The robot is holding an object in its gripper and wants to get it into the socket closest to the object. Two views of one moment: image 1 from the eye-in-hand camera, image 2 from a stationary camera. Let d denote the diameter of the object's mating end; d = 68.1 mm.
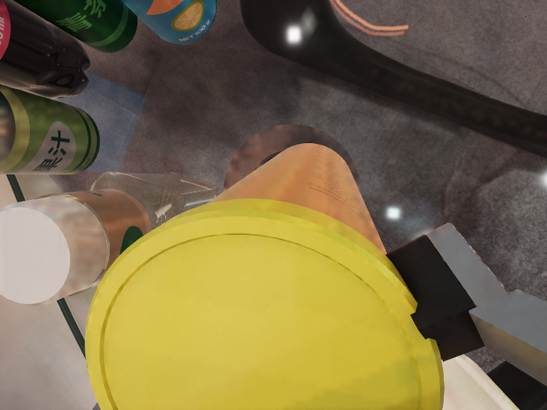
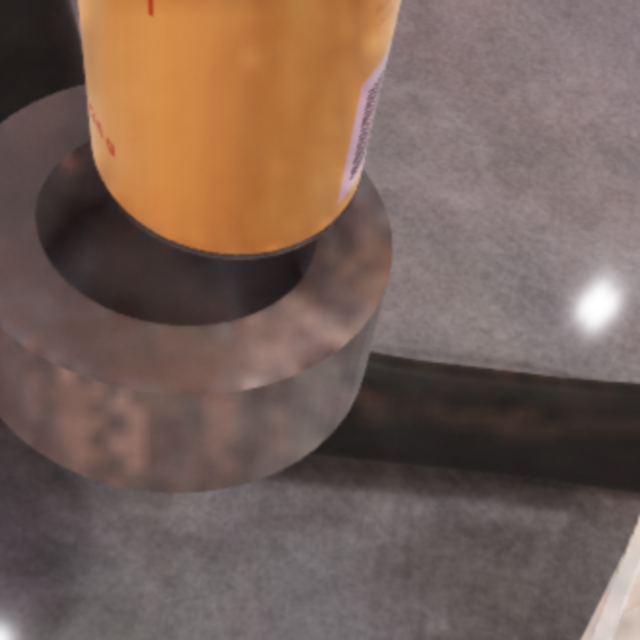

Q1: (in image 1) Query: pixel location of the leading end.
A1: (308, 187)
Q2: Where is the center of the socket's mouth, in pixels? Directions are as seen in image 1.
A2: (290, 193)
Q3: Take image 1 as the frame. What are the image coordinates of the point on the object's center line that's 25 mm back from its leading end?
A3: (305, 194)
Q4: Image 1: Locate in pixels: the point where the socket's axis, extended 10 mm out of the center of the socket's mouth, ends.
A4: (290, 194)
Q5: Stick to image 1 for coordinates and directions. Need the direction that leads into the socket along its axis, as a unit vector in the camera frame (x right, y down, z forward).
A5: [0.09, -0.09, 0.99]
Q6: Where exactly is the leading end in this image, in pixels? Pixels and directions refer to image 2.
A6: (229, 147)
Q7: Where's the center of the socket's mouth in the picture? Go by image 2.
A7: (179, 219)
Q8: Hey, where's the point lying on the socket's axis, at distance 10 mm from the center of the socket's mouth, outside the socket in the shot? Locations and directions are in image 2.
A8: (181, 191)
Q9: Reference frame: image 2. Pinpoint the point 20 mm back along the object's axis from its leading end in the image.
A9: (233, 94)
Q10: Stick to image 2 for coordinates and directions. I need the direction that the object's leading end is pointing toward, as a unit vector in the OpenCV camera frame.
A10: [-0.19, 0.40, 0.90]
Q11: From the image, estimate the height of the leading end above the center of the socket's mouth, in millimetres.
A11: 17
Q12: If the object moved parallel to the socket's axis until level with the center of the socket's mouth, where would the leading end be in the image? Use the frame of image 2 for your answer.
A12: (225, 197)
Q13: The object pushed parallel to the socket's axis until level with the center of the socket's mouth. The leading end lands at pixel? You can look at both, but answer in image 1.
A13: (307, 186)
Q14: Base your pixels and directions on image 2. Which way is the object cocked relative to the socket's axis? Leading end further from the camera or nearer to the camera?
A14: Further
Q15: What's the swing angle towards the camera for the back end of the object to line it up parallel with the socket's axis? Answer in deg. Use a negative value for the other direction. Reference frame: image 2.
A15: -10
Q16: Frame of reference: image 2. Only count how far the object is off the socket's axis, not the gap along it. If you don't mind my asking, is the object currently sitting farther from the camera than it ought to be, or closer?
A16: farther
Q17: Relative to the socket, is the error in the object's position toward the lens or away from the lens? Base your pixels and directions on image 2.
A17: Away from the lens
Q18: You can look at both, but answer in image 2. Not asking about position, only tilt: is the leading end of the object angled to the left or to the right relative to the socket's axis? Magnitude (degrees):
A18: 1° right
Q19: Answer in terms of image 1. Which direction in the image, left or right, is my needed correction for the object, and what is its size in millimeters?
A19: Left, 14 mm
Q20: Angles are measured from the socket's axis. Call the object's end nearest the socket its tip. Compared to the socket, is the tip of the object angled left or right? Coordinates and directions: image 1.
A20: Right.
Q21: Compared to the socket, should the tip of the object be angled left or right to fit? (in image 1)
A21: Left.
